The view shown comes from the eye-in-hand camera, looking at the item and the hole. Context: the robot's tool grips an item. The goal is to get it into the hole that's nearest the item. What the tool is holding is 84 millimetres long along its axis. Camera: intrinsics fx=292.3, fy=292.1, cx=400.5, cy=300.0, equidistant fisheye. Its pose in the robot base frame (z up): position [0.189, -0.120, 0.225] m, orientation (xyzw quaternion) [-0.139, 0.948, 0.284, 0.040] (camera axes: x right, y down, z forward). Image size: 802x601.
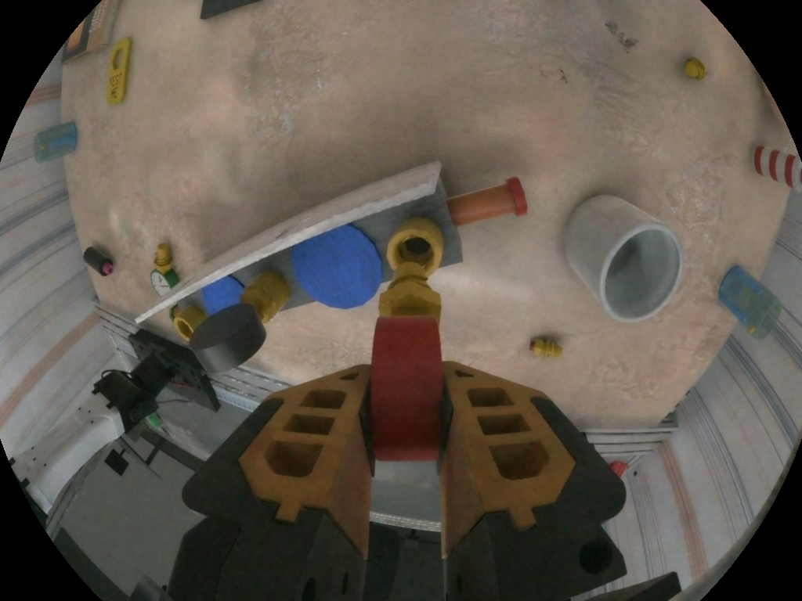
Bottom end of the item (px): (409, 273)
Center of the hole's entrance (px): (413, 255)
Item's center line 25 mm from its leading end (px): (409, 311)
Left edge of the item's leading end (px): (394, 270)
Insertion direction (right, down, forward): [0.16, -0.53, 0.84]
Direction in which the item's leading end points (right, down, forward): [0.02, -0.69, 0.72]
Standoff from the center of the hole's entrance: 21 mm
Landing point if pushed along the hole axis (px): (414, 255)
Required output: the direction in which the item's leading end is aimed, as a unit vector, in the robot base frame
[0.18, -0.17, -0.97]
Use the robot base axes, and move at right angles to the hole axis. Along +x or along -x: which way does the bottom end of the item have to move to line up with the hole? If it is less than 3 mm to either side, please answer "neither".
neither
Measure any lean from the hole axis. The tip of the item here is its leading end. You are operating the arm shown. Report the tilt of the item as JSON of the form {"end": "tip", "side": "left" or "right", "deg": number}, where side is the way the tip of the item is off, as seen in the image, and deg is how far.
{"end": "tip", "side": "left", "deg": 10}
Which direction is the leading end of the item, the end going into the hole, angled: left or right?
left
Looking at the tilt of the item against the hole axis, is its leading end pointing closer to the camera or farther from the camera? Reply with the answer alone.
Closer
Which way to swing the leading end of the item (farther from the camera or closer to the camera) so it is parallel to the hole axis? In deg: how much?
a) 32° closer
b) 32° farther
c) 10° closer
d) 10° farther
d
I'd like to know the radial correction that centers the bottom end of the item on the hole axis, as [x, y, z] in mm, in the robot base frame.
[0.5, 0.0, 0.0]
